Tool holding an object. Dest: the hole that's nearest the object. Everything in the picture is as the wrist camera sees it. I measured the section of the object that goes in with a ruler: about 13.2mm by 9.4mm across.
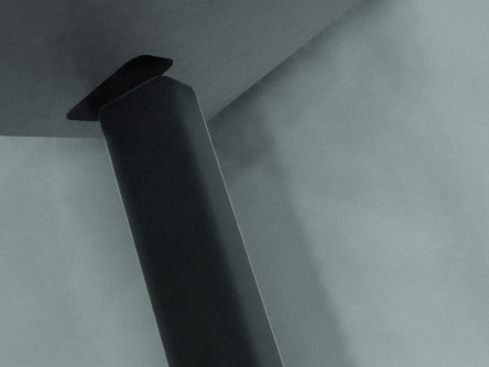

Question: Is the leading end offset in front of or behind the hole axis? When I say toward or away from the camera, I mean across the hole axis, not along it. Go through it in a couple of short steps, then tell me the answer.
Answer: Leading end at (143, 94), hole at (120, 89)
Gap along the axis ≈ 3.6 mm
Pushed straight in, it lands at (131, 74)
Its miss has a component of 7.2 px toward the viewer
Scale that way ≈ 2.4 px/mm
Offset = 7.2 / 2.4 = 3.0 mm
Final answer: in front
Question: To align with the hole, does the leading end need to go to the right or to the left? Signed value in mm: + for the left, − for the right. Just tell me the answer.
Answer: 2.6
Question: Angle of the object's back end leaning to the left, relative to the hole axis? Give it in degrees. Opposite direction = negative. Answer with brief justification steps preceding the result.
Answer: Leading end at (143, 94)
30 mm back along its center line: (201, 287)
If it were straight, that would be at (250, 270)
The difference has a component of 50.2 px to the left
At about 7.34 px/mm, that's 50.2 / 7.34 = 6.8 mm
Its back end leans asin(6.8 / 30) = 13° that way, so its leading end points to the right
Final answer: 13
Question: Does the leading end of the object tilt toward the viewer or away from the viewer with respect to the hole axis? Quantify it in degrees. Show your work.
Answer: If it were straight, the object would be seen about 71° from end-on
It's seen about 65° from end-on
Its back end leans 71 - 65 = 6° toward the viewer, so its leading end points away from the viewer
Final answer: away, 6°
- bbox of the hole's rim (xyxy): [58, 53, 179, 122]
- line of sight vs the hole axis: 70°
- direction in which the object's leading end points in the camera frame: [-0.30, -0.88, 0.36]
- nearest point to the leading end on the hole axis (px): (132, 109)
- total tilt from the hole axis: 15°
